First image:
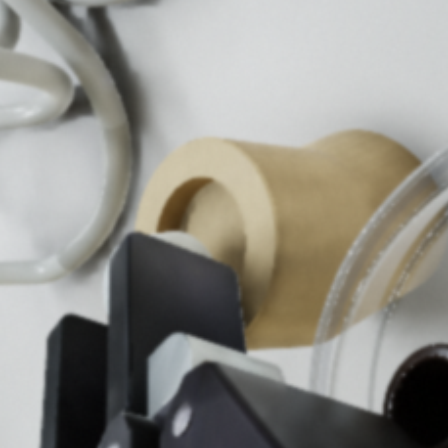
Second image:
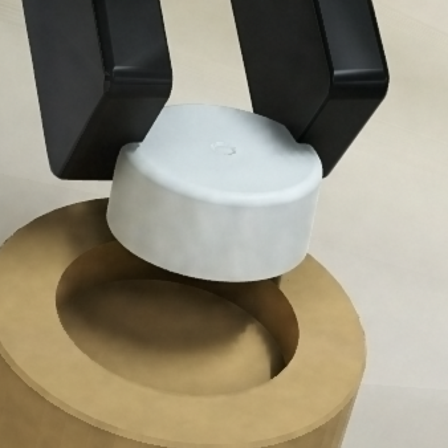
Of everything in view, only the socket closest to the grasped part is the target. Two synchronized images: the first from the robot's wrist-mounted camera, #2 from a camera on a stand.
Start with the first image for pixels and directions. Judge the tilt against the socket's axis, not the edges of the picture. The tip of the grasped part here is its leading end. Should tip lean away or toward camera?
toward
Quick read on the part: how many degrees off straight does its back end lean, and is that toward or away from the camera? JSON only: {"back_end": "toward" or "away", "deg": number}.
{"back_end": "toward", "deg": 5}
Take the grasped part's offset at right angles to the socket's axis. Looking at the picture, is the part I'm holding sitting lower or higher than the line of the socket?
lower
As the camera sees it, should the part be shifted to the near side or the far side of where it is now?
the far side
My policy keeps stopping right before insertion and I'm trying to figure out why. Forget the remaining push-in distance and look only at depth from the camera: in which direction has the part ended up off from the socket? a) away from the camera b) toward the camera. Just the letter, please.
b
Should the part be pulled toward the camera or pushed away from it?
pushed
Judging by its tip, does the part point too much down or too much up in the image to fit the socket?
up
